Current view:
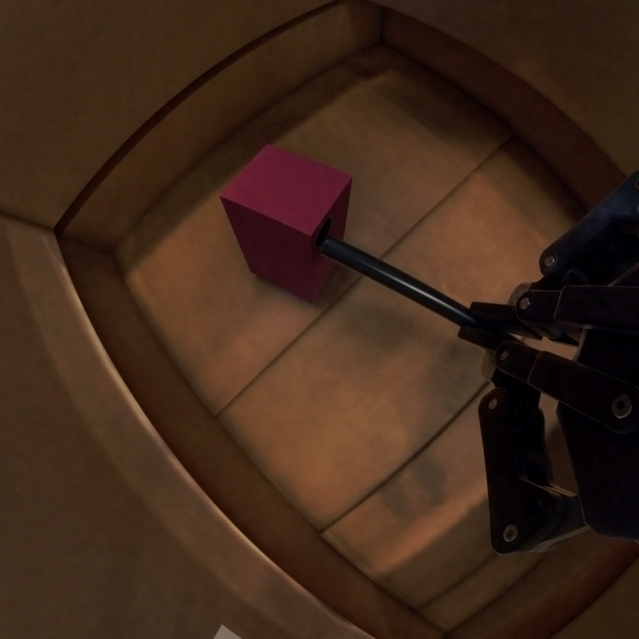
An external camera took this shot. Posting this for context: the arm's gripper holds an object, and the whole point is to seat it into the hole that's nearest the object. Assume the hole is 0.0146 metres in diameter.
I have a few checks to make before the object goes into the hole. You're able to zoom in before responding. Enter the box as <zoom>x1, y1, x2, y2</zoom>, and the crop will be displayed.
<zoom>270, 170, 390, 290</zoom>
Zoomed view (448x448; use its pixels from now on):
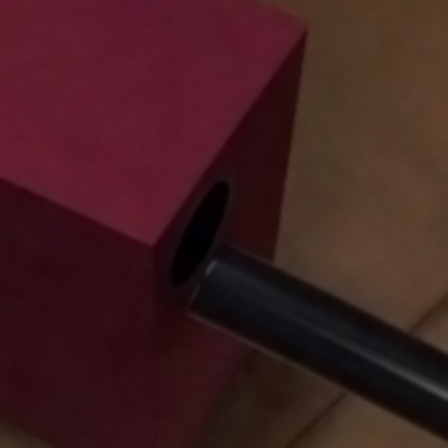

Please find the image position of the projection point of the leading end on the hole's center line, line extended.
(220, 243)

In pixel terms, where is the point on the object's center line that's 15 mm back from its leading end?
(314, 330)

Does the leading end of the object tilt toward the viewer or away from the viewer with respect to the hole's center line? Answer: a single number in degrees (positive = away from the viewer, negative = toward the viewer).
-11

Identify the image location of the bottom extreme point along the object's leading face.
(184, 312)

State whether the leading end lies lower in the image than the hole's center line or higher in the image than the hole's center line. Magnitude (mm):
4.4 mm lower

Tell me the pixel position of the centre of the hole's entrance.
(200, 234)

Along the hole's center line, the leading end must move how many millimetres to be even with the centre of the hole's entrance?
2.7 mm

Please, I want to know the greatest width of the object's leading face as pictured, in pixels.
82

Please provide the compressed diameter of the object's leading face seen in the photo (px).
3

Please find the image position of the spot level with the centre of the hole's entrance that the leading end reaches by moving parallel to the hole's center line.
(183, 266)

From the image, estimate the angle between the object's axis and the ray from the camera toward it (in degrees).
88

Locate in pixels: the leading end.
(202, 275)

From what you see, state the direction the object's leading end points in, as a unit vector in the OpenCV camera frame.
[-0.90, -0.43, -0.05]

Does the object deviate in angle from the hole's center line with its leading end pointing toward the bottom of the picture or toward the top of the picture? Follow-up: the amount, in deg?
0°

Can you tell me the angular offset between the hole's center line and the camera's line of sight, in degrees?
76
